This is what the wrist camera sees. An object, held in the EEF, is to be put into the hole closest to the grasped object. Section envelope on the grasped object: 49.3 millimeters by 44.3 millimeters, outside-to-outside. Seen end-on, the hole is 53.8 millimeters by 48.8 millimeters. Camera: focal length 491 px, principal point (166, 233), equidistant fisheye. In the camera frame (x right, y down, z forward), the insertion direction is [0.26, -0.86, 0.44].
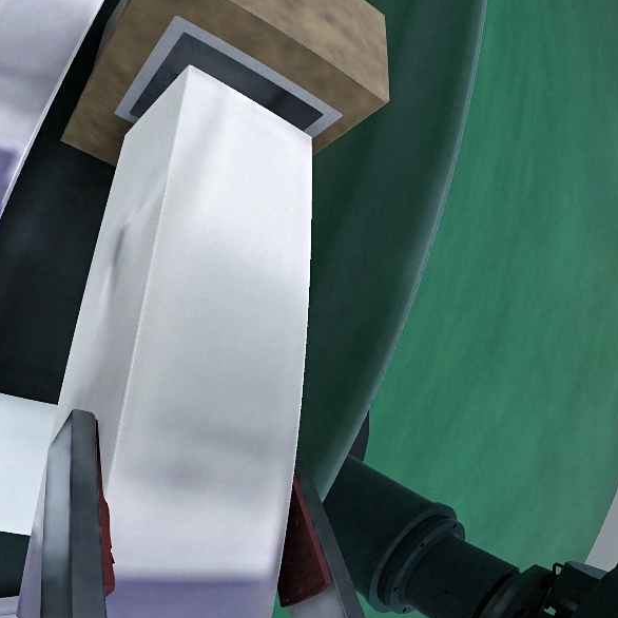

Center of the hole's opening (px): (220, 112)
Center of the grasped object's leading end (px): (215, 135)
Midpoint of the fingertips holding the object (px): (184, 456)
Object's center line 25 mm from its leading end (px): (206, 195)
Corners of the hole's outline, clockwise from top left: (183, 31), (324, 114), (247, 174), (128, 113)
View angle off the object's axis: 50°
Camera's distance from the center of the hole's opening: 17.4 cm
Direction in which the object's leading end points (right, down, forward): [0.16, -0.87, 0.47]
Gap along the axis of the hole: 0.93 cm
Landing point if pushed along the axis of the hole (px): (220, 116)
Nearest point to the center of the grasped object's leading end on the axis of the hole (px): (215, 131)
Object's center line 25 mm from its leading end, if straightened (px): (198, 195)

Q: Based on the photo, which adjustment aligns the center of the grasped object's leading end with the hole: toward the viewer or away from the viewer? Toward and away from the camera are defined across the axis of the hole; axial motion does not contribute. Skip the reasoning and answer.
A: Toward

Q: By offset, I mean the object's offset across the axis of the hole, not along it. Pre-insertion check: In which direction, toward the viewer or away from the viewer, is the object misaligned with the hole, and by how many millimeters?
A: Away from the viewer, 2.1 mm

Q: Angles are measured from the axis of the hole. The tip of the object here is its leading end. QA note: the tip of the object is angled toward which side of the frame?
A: Left

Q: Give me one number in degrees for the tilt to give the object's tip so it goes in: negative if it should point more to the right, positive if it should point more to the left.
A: -6°

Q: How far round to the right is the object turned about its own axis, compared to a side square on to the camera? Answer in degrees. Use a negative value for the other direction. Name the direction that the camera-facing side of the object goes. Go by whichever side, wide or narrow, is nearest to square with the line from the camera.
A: +30

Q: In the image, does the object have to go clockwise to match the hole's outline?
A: No.

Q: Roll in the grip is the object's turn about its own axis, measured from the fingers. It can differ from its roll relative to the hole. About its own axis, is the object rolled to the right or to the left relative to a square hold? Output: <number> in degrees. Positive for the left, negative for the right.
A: -3

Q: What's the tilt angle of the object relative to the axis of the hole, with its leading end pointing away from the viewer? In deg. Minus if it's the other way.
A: +1
